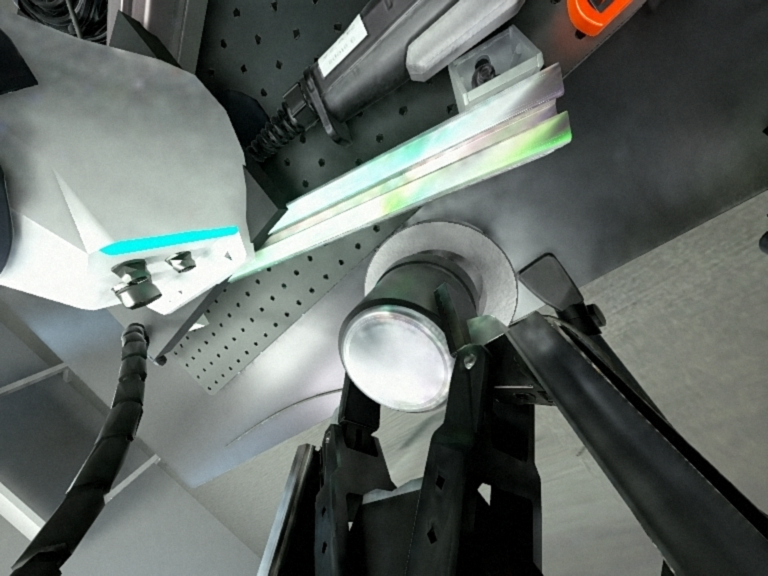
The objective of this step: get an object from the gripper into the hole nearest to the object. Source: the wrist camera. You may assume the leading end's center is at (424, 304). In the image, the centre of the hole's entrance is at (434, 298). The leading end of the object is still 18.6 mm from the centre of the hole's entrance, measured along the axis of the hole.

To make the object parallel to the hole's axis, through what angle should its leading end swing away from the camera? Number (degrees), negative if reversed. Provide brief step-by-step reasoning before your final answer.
Leading end at (424, 304)
50 mm back along its center line: (406, 339)
If it were straight, that would be at (413, 340)
The difference has a component of 1.2 px farther from the camera
At about 1.6 px/mm, that's 1.2 / 1.6 = 0.7 mm
Its back end leans asin(0.7 / 50) = 1° that way, so its leading end points closer to the camera
Answer: 1
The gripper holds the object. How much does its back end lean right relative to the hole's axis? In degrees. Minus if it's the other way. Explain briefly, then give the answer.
Leading end at (424, 304)
50 mm back along its center line: (406, 339)
If it were straight, that would be at (413, 340)
The difference has a component of 6.4 px left
At about 1.89 px/mm, that's 6.4 / 1.89 = 3.4 mm
Its back end leans asin(3.4 / 50) = 4° that way, so its leading end points right
Answer: -4
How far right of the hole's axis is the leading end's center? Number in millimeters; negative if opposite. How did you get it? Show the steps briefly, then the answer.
Leading end at (424, 304), hole at (434, 298)
Gap along the axis ≈ 18.6 mm
Pushed straight in, it lands at (426, 295)
Its miss has a component of 7.9 px left
Scale that way ≈ 1.27 px/mm
Offset = 7.9 / 1.27 = 6.2 mm
Answer: -6.2
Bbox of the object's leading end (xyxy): [376, 253, 479, 349]
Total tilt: 4 degrees
